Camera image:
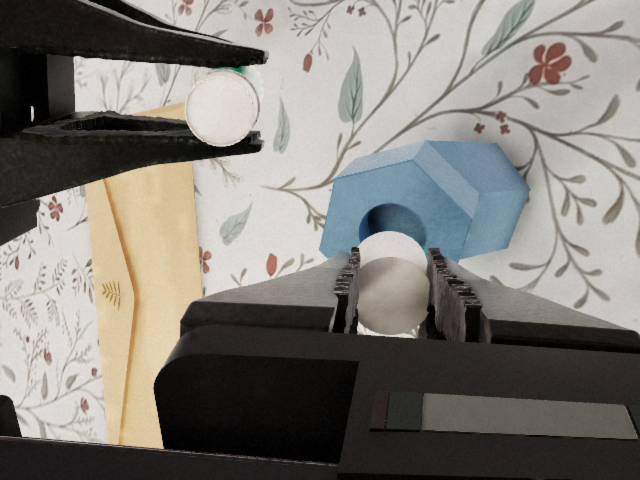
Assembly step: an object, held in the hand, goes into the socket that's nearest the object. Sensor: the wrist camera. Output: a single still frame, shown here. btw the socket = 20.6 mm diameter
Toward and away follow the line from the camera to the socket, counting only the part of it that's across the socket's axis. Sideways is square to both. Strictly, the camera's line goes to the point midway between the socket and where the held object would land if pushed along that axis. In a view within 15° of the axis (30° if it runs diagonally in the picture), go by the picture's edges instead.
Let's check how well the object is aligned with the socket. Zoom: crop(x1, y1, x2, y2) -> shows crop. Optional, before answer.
crop(330, 160, 530, 360)
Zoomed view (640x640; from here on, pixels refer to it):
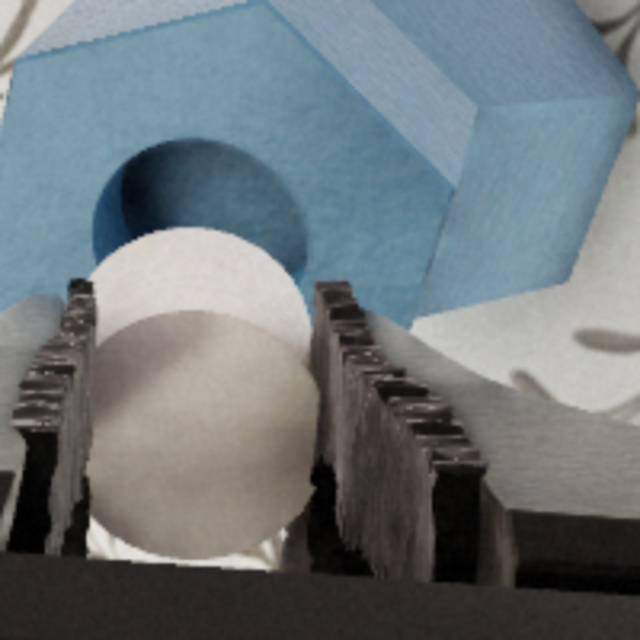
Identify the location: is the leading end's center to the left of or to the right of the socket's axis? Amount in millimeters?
3.5 mm right
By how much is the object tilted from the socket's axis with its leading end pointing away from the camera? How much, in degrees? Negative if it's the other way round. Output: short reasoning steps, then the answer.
Leading end at (189, 343)
20 mm back along its center line: (191, 436)
If it were straight, that would be at (135, 448)
The difference has a component of 34.8 px nearer to the camera
At about 12.14 px/mm, that's 34.8 / 12.14 = 2.9 mm
Its tail end leans asin(2.9 / 20) = 8° that way, so its leading end points further from the camera
Answer: 8
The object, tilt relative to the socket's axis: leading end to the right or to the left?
left
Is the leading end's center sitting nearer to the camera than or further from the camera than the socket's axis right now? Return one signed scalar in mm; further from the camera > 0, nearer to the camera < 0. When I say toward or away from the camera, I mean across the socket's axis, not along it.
-3.8
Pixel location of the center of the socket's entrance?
(198, 242)
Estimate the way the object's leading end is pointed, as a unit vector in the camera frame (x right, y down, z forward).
[0.09, -0.30, 0.95]
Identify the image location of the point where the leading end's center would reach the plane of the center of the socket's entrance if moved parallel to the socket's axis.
(248, 227)
